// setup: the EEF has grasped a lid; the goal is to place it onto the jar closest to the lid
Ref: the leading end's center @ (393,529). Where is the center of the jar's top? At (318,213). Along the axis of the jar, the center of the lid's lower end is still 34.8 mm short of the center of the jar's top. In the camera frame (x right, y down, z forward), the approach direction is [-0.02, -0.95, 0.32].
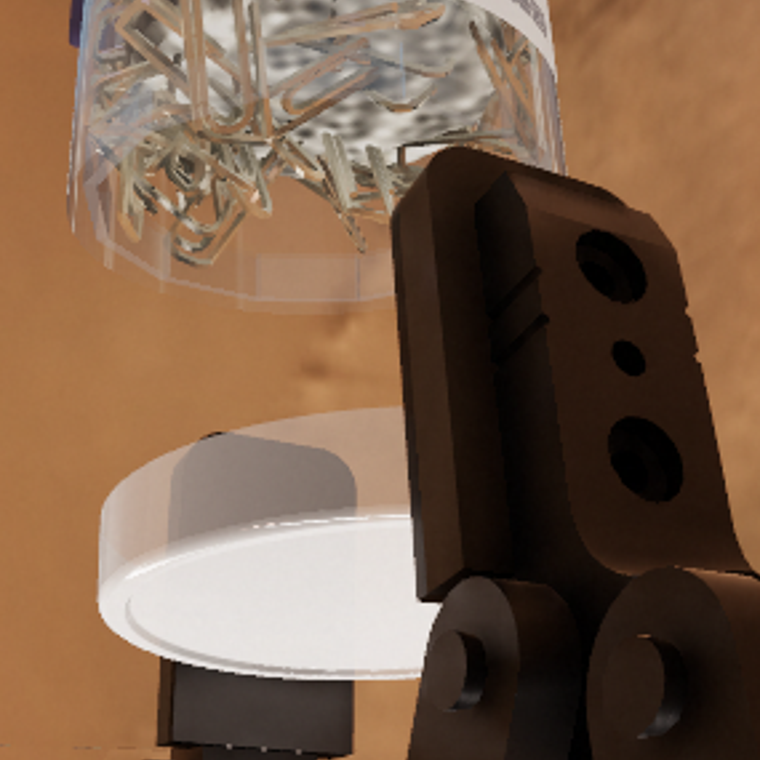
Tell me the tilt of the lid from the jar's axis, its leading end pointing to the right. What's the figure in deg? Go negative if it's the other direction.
-0.9
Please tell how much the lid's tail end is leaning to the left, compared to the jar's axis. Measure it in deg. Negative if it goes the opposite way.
-0.9
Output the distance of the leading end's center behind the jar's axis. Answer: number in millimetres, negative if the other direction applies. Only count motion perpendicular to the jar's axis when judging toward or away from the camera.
-0.3
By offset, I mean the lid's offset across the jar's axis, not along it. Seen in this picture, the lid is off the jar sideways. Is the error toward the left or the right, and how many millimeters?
Toward the right, 6.9 mm
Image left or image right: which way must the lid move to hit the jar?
Image left
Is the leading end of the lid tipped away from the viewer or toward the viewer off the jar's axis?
away
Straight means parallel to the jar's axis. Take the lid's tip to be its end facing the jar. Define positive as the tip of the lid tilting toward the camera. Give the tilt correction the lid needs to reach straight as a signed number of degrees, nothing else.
7.1
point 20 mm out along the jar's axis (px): (321,389)
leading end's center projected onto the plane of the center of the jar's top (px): (382,210)
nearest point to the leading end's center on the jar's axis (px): (323,531)
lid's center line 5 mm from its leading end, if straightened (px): (395,579)
